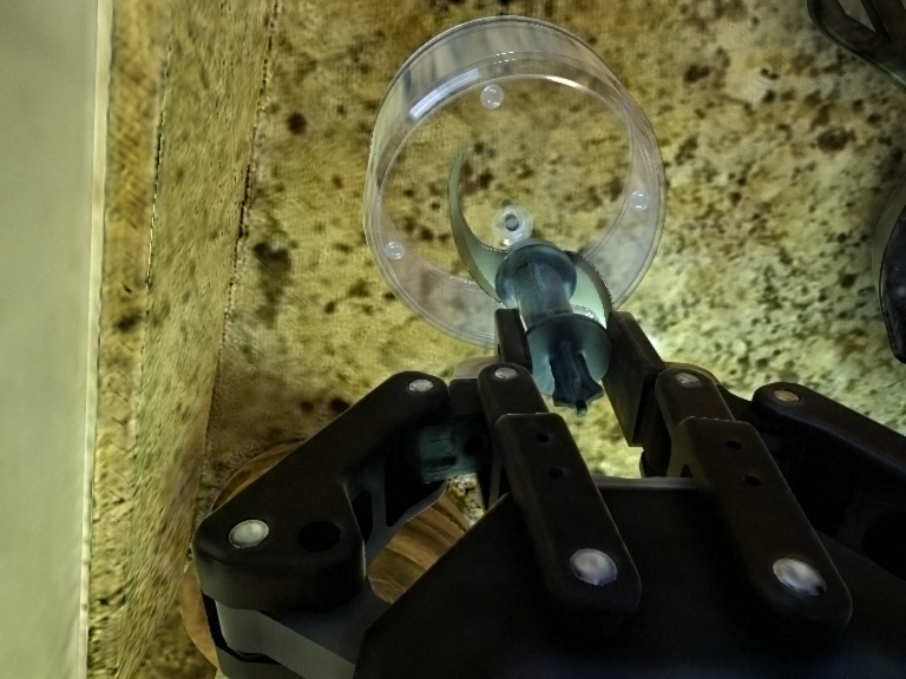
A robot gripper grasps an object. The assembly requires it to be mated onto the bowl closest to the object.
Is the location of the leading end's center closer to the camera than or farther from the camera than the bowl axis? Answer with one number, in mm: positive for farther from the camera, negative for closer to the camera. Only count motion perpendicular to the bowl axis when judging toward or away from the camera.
+15.5

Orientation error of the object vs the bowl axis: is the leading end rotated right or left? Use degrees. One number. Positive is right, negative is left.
-3

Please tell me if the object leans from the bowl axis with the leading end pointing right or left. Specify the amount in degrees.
left, 3°

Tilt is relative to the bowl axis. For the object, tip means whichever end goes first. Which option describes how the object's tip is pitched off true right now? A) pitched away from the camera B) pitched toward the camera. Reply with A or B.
B

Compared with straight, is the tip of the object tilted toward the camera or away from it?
The tip is tilted 5° toward the camera.
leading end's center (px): [531, 270]
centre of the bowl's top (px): [516, 226]
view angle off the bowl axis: 18°
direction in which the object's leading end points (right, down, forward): [-0.03, -0.54, 0.84]
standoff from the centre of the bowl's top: 6.1 mm
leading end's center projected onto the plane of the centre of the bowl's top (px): [530, 264]
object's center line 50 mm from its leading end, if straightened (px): [546, 335]
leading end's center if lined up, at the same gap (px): [517, 231]
